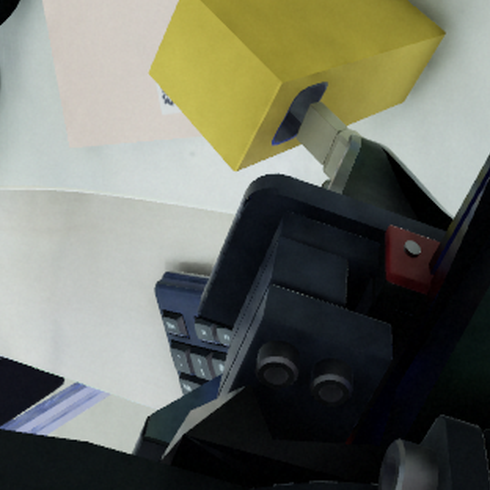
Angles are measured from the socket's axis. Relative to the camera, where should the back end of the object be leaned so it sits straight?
Away from the camera
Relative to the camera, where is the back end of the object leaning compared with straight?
Toward the camera
